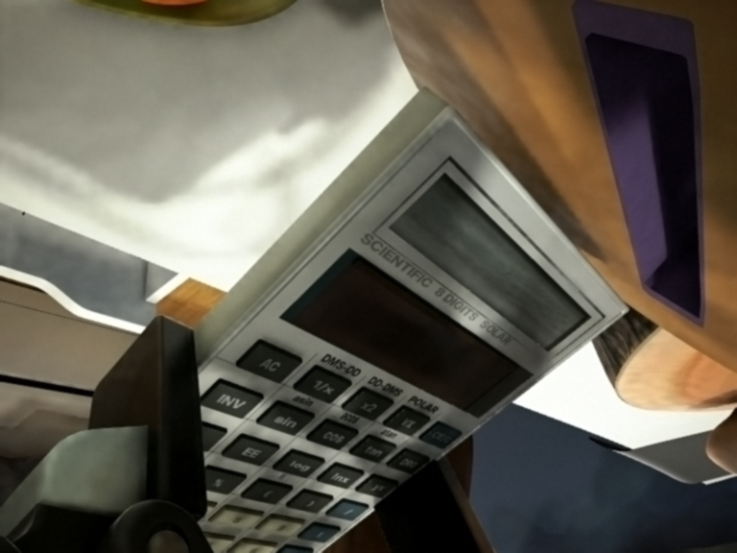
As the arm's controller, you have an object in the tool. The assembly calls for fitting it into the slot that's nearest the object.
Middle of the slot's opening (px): (659, 215)
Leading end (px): (546, 215)
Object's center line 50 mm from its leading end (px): (358, 382)
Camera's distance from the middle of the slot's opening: 9.5 cm
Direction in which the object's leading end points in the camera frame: [0.70, -0.67, -0.27]
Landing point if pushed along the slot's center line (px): (574, 184)

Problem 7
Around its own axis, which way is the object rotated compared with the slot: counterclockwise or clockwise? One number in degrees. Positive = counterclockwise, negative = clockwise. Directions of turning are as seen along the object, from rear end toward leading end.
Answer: +10

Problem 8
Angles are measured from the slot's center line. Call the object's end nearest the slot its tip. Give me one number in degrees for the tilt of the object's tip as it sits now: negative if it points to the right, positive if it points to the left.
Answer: -7°

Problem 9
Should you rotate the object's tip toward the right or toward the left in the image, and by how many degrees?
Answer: Toward the left, 7°

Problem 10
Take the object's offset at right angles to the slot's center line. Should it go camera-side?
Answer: Yes.

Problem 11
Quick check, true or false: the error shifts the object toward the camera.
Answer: False

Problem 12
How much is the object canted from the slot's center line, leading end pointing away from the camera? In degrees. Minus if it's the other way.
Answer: -13

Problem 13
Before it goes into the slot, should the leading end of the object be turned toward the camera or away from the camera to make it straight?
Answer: away
